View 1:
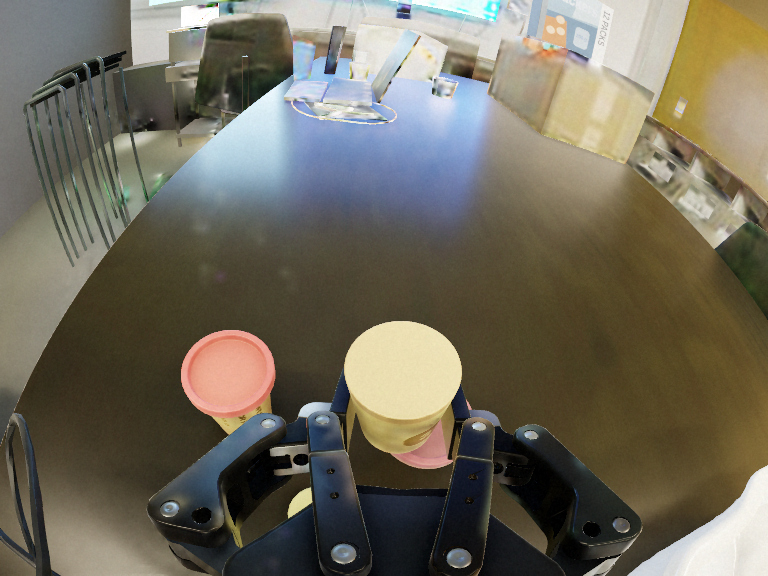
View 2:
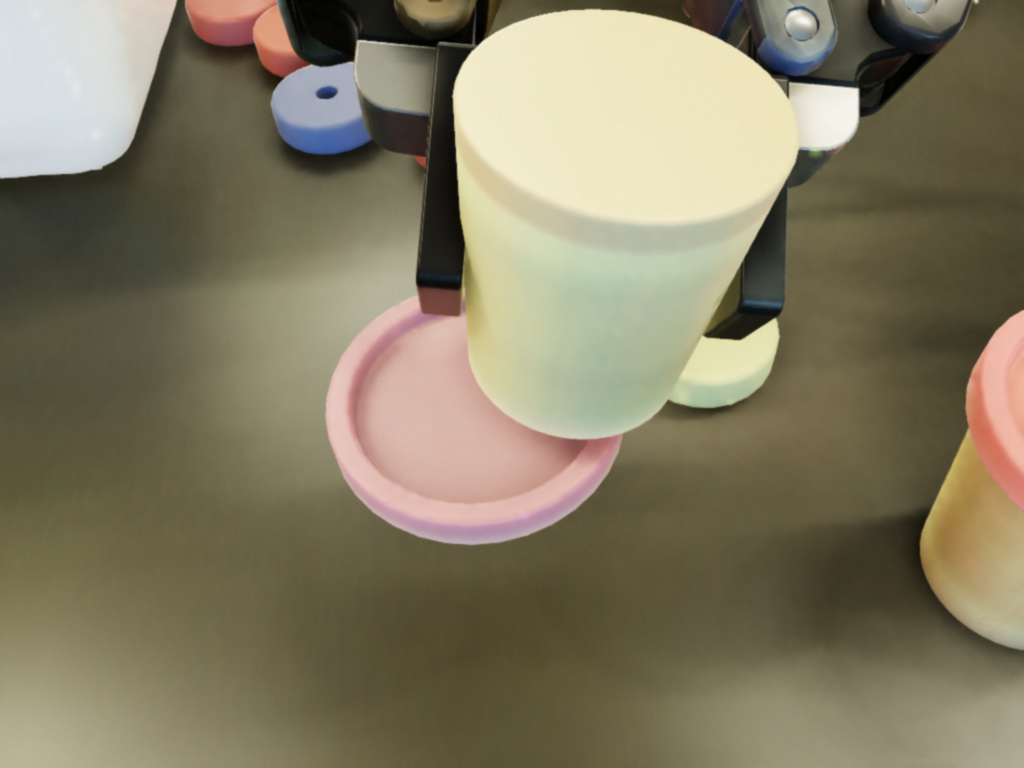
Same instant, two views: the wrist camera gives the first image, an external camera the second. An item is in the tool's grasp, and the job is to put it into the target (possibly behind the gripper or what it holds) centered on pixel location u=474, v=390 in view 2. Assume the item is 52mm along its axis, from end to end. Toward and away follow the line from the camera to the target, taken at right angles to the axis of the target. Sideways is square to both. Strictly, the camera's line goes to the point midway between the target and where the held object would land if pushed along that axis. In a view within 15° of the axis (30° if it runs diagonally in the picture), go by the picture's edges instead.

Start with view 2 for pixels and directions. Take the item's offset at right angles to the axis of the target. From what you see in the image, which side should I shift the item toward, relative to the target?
The left
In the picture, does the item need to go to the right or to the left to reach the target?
It needs to go to the left.
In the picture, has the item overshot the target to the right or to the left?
It has overshot to the right.
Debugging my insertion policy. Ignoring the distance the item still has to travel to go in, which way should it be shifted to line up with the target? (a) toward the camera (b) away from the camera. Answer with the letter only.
a
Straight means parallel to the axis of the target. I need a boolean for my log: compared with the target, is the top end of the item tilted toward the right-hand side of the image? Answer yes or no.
yes
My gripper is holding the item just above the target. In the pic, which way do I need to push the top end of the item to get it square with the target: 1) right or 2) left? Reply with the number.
2
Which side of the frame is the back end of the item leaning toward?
Right
